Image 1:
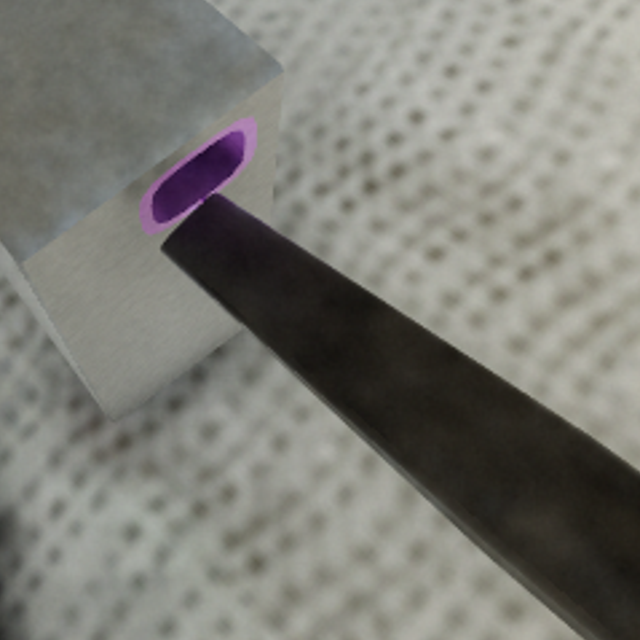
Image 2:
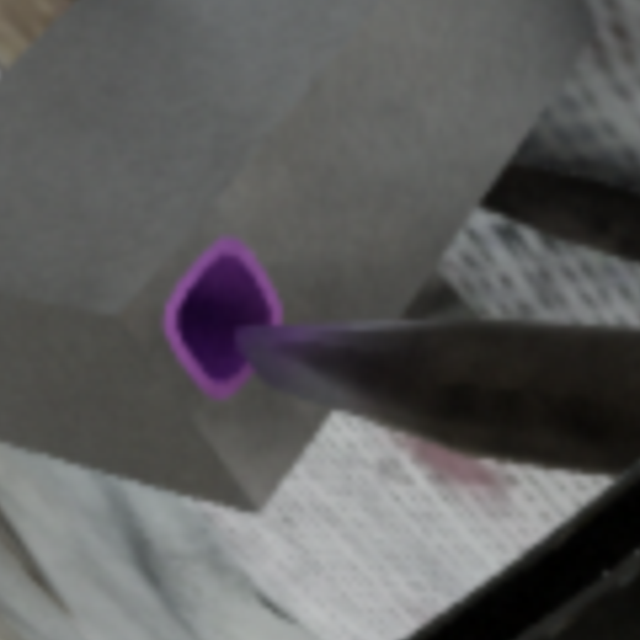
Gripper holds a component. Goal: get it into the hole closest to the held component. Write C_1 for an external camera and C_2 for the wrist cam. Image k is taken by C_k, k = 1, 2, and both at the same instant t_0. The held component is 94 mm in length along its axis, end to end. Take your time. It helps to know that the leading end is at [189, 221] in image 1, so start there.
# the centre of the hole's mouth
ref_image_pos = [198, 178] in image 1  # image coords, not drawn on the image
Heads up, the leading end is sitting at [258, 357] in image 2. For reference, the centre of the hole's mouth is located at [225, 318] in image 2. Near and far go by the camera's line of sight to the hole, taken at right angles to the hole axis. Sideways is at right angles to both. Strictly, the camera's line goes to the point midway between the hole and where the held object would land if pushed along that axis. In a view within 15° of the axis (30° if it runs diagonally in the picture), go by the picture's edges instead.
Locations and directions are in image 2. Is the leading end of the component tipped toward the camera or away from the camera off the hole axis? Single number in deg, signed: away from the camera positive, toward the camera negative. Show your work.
If it were straight, the component would be seen about 46° from end-on
It's seen about 37° from end-on
Its tail end leans 46 - 37 = 9° toward the camera, so its leading end points away from the camera
So: 9
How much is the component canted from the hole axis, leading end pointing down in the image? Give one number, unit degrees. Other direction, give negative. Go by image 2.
1
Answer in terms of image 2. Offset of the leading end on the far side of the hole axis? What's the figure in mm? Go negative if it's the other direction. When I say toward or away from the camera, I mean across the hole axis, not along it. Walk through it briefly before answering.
Image 2: leading end at [258, 357], hole at [225, 318]
Image 1: leading end at [189, 221], hole at [198, 178]
Let g be the gap along the axis, d the offset away from image 2's camera, and s the offset downward in image 2
s ≈ 2.8 mm
In image 2 it looks 3.3 mm out along the axis: 0.71 g + 0.71 d - 0.01 s = 3.3
In image 1 it looks -3.0 mm across the axis (right is positive): -0.92 d - 0.39 s = -3.0
Solving: g = 2.6 mm, d = 2.1 mm
So: 2.1
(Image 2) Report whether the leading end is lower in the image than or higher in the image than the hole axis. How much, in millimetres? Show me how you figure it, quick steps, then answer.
Leading end at [258, 357], hole at [225, 318]
Gap along the axis ≈ 2.7 mm
Pushed straight in, it lands at [236, 353]
Its miss has a component of 32.6 px down in the image
Scale that way ≈ 11.55 px/mm
Offset = 32.6 / 11.55 = 2.8 mm
So: lower, 2.8 mm
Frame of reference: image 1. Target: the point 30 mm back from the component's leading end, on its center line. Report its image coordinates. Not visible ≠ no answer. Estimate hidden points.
[602, 548]
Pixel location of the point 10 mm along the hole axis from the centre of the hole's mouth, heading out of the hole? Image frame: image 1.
[291, 273]
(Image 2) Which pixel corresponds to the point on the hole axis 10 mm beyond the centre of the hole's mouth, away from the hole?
[311, 332]
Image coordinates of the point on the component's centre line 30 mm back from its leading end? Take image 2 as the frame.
[511, 389]
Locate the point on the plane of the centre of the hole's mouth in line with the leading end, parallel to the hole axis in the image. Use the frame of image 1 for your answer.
[166, 197]
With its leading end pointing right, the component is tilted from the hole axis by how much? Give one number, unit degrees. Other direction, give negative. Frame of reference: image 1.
-9
